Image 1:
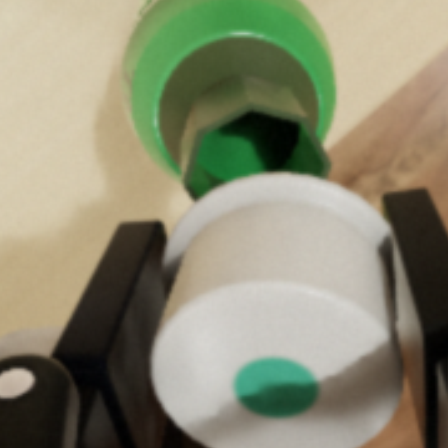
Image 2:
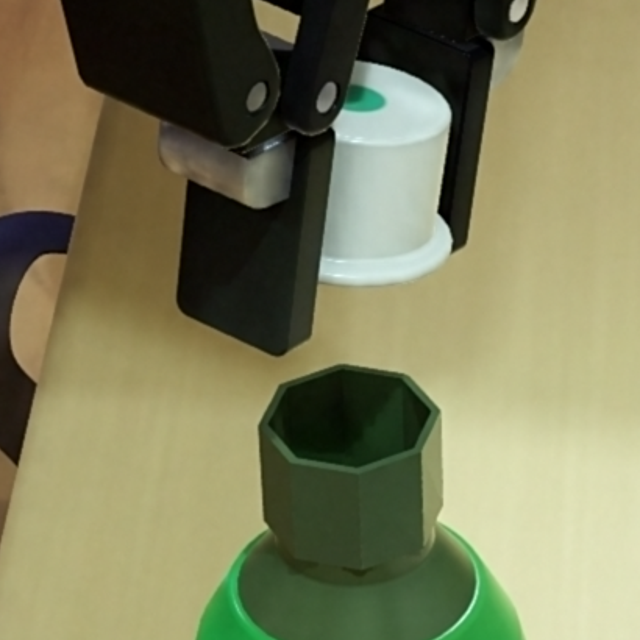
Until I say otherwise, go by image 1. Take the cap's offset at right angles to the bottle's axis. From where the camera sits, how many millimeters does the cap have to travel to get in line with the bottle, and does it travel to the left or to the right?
1.2 mm, to the right
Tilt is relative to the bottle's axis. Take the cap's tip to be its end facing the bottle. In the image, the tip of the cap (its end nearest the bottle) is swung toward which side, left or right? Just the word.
right
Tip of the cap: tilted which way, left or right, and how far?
12° to the right
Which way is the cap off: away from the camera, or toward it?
away
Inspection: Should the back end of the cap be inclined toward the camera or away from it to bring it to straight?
The back end should be inclined 4° away from the camera.
